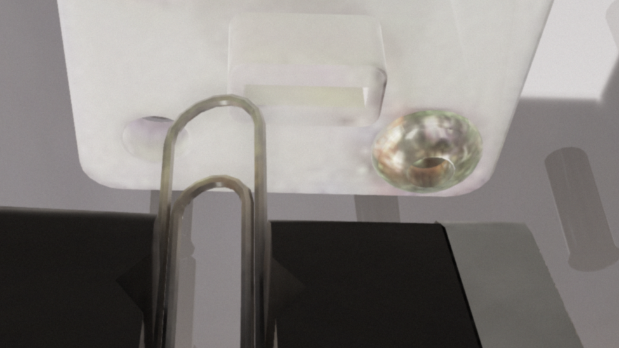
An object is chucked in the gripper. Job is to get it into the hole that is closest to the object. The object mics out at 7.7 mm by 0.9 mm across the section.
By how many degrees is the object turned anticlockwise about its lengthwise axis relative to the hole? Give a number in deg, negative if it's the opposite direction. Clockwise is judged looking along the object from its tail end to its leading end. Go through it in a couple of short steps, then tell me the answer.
Across its leading end, its midline runs from [178, 105] to [252, 88]
Matched to the hole, that would run from [176, 95] to [254, 97]
So it's rolled about 20° anticlockwise
So: 20
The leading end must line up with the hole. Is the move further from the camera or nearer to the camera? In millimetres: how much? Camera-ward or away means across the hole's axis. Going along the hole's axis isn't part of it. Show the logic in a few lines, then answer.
Leading end at [215, 96], hole at [305, 97]
Gap along the axis ≈ 3.7 mm
Pushed straight in, it lands at [216, 62]
Its miss has a component of 36.7 px nearer to the camera
Scale that way ≈ 9.14 px/mm
Offset = 36.7 / 9.14 = 4.0 mm
So: further, 4.0 mm
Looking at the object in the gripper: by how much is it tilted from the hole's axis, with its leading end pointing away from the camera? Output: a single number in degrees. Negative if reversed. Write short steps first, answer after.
If it were straight, the object would be seen about 46° from end-on
It's seen about 46° from end-on
Its tail end leans 46 - 46 = 0°
So: 0
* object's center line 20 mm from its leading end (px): [207, 337]
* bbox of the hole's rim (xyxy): [244, 85, 368, 108]
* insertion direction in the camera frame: [0.01, -0.74, 0.67]
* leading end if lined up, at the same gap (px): [308, 131]
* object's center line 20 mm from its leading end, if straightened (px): [208, 336]
